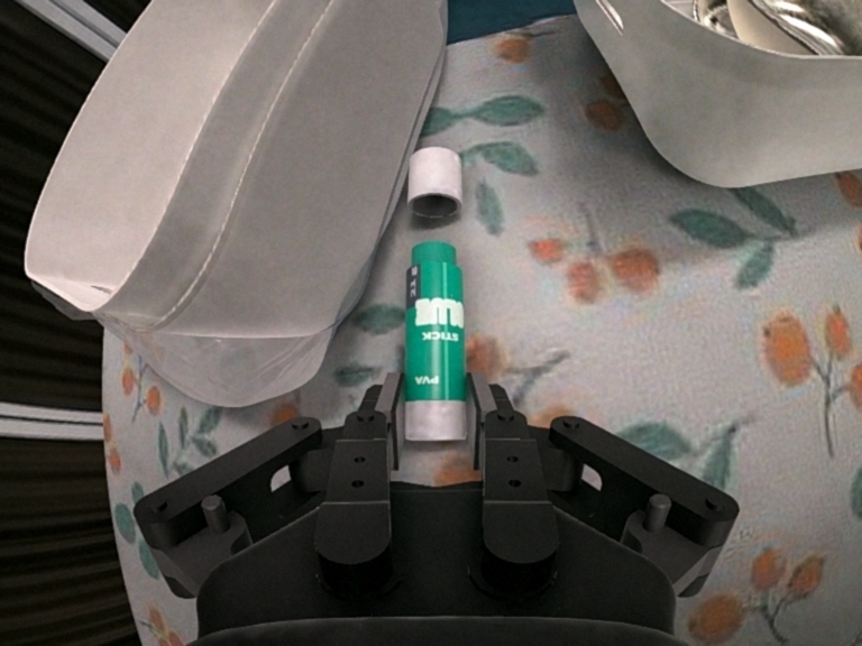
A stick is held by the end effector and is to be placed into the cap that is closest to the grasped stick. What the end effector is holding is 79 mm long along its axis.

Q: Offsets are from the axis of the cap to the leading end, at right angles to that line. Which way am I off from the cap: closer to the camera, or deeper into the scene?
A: Deeper into the scene.
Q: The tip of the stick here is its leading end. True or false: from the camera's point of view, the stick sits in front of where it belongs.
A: False
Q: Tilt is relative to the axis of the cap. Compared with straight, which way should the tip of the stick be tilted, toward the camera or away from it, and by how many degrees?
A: Toward the camera, 4°
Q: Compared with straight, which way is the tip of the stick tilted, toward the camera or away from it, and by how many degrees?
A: Away from the camera, 4°
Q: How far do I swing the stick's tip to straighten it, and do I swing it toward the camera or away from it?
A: 4°, toward the camera
